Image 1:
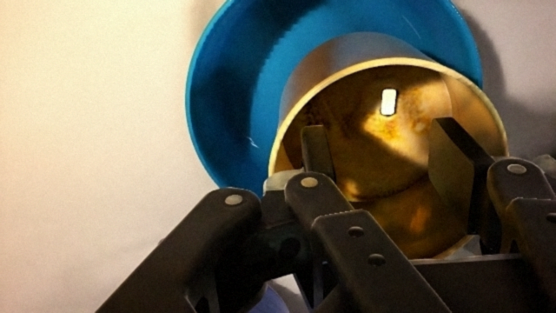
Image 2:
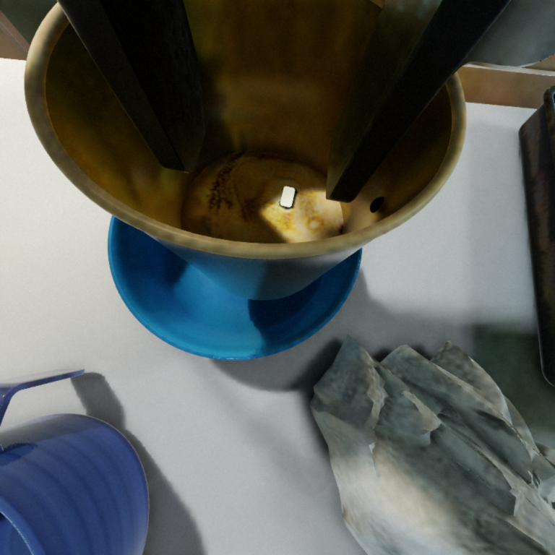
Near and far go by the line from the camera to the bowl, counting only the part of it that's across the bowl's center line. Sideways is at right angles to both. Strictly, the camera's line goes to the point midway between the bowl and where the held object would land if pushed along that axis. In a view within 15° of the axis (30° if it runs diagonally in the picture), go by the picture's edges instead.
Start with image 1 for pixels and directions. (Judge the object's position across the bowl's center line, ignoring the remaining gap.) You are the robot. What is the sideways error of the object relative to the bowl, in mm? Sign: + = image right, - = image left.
+9.8 mm
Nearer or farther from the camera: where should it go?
nearer
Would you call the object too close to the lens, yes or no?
No
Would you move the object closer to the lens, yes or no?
Yes
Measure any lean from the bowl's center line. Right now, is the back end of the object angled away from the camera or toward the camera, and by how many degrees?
Toward the camera, 2 degrees
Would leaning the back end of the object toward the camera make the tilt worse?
Yes
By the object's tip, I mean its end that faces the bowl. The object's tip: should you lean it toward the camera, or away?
toward
